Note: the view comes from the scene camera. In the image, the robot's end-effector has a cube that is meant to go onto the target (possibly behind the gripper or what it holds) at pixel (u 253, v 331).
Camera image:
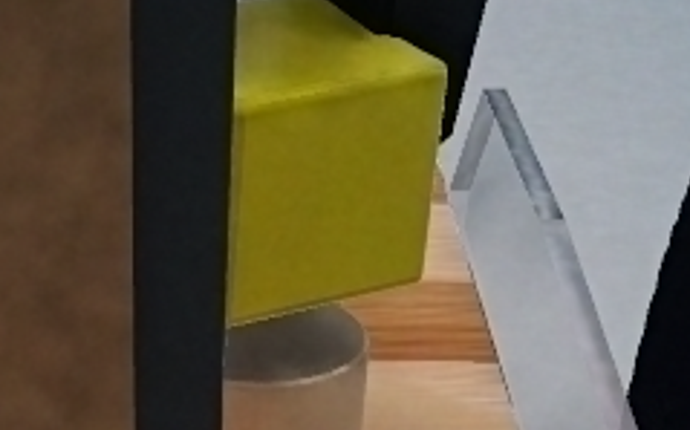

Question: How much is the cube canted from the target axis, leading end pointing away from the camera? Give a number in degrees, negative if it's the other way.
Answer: 1.0
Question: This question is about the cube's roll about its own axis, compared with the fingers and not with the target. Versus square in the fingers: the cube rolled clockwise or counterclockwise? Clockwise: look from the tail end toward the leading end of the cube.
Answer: Counterclockwise
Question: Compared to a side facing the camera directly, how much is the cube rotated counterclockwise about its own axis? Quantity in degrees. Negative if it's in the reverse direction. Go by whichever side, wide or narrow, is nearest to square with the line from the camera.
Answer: 34.1
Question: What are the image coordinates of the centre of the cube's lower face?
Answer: (257, 262)
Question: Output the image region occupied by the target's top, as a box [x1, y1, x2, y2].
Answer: [138, 284, 368, 384]
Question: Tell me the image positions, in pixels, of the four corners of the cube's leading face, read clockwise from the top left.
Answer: (95, 238), (291, 196), (426, 286), (219, 334)
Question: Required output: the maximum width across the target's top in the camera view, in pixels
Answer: 230 px
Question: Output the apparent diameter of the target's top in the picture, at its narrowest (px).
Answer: 98 px
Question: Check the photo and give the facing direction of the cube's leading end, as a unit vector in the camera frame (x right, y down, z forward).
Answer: [0.03, 0.85, 0.53]
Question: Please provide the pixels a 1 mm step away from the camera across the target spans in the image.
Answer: 3.5
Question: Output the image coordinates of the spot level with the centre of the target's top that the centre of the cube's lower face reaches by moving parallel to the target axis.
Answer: (253, 331)
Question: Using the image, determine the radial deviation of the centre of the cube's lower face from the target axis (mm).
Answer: 0 mm
